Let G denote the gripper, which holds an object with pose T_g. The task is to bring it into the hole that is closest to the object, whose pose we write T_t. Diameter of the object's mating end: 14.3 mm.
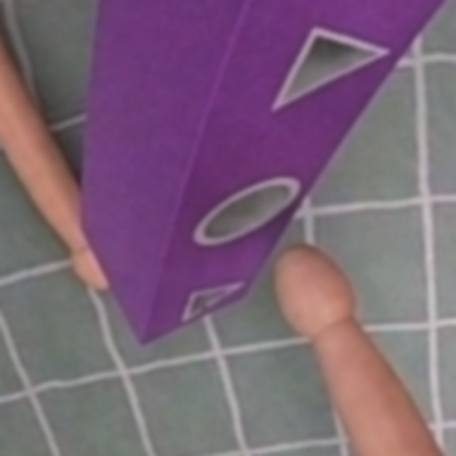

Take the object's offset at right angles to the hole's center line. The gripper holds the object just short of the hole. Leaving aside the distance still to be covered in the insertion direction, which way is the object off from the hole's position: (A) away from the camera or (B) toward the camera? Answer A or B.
A
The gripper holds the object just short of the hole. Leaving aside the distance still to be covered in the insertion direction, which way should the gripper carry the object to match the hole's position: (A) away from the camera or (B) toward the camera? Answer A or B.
B
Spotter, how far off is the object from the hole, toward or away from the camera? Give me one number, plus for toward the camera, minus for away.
-8.5 mm
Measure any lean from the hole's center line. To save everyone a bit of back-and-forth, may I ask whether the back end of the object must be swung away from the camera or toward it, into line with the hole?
Away
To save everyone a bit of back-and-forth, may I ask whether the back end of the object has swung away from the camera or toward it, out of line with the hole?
Toward
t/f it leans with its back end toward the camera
true
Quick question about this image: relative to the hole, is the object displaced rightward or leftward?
It's displaced rightward.
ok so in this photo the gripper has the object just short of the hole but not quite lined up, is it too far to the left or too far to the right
too far to the right
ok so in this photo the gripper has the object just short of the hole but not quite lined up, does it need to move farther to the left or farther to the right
farther to the left
